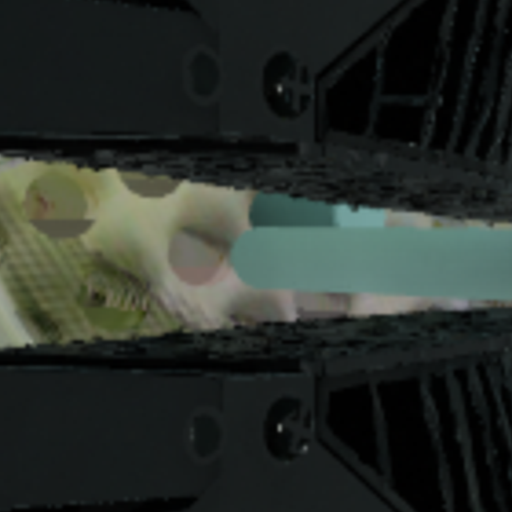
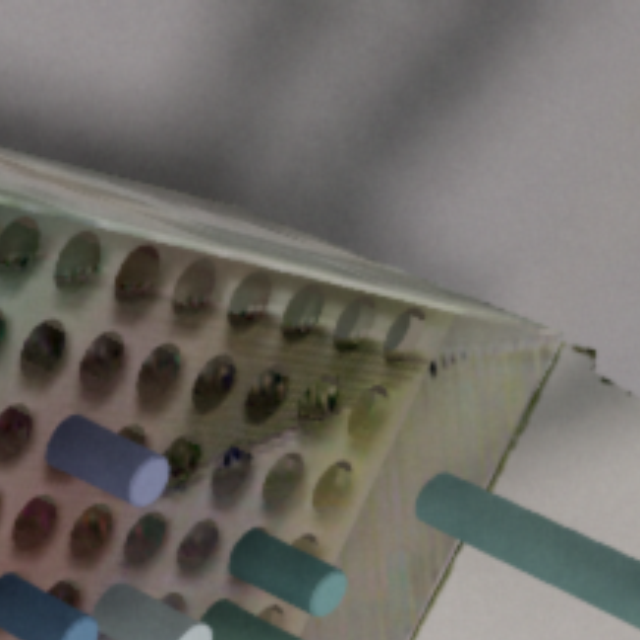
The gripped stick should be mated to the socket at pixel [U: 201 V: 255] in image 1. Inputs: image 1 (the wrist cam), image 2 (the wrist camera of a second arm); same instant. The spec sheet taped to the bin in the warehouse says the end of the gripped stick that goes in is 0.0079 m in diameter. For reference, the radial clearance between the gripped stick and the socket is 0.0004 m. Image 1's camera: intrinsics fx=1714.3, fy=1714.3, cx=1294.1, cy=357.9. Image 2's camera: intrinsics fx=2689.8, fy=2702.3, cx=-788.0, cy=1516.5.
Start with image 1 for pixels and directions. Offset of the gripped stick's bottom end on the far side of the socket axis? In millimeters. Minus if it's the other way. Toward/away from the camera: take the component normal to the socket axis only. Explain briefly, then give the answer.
Image 1: leading end at [259, 258], socket at [201, 255]
Image 2: leading end at [432, 495], socket at [282, 478]
Let g be the gap along the axis, d the offset away from image 1's camera, and s the offset downward in image 1
s ≈ 0.1 mm
In image 1 it looks 6.3 mm out along the axis: 0.49 g + 0.87 d = 6.3
In image 2 it looks 22.1 mm out along the axis: 0.8 g - 0.2 d - 0.56 s = 22.1
Solving: g = 25.9 mm, d = -7.3 mm
Answer: -7.3

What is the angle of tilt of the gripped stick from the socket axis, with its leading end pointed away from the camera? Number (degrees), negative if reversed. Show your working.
If it were straight, the gripped stick would be seen about 31° from end-on
It's seen about 32° from end-on
Its tail end leans 32 - 31 = 1° farther from the camera, so its leading end points closer to the camera
Answer: -1

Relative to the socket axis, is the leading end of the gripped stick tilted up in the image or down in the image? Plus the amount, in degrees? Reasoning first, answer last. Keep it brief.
Leading end at [259, 258]
30 mm back along its center line: [414, 262]
If it were straight, that would be at [410, 262]
The difference has a component of 0.2 px up in the image
At about 8.38 px/mm, that's 0.2 / 8.38 = 0.0 mm
Its tail end leans asin(0.0 / 30) = 0° that way
Answer: 0°
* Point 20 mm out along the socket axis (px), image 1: [289, 257]
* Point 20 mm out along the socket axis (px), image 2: [373, 521]
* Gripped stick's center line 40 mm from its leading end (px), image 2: [633, 591]
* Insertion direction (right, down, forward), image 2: [-0.48, -0.59, 0.64]
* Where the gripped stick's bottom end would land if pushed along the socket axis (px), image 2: [313, 442]
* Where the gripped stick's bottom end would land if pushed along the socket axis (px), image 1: [145, 254]
